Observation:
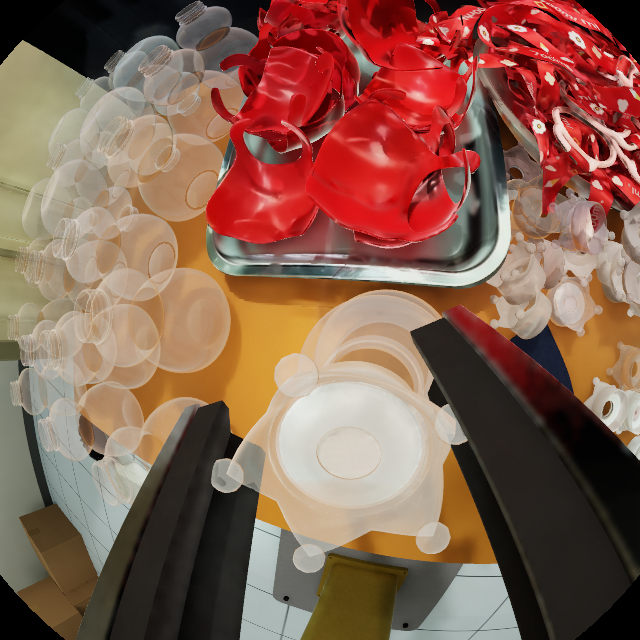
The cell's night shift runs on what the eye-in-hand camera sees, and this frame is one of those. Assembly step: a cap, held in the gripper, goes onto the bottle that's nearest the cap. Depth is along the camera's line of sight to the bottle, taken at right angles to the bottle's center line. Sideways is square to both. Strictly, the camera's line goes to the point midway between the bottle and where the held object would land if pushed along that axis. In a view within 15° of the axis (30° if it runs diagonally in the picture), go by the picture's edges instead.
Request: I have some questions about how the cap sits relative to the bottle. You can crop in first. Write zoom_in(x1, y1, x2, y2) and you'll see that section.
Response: zoom_in(220, 270, 450, 500)
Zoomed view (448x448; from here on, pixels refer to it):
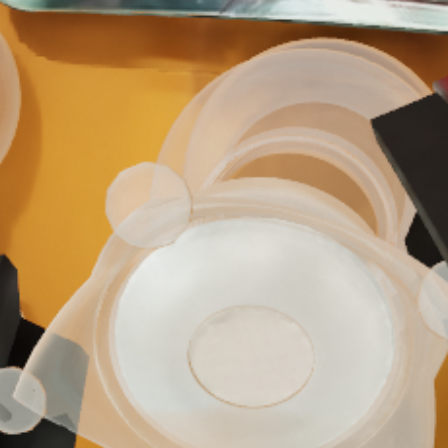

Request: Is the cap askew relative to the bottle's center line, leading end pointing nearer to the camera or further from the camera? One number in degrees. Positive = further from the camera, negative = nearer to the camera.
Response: -2

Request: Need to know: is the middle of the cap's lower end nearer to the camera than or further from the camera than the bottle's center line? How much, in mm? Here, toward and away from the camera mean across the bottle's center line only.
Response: 4.6 mm further

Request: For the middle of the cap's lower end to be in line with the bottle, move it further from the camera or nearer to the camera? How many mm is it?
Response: 4.6 mm nearer

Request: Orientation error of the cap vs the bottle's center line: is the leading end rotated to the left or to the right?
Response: Left

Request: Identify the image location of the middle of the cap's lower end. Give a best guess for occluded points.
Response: [259, 308]

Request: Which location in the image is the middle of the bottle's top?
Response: [284, 247]

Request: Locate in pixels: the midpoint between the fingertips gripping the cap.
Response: [209, 252]

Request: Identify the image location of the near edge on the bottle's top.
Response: [331, 151]

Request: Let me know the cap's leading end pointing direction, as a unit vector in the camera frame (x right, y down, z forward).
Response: [0.18, -0.06, 0.98]

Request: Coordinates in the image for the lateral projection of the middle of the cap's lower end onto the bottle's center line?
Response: [268, 278]

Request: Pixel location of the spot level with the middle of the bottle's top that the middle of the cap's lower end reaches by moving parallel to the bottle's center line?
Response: [277, 272]

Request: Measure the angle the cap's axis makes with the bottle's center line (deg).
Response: 8
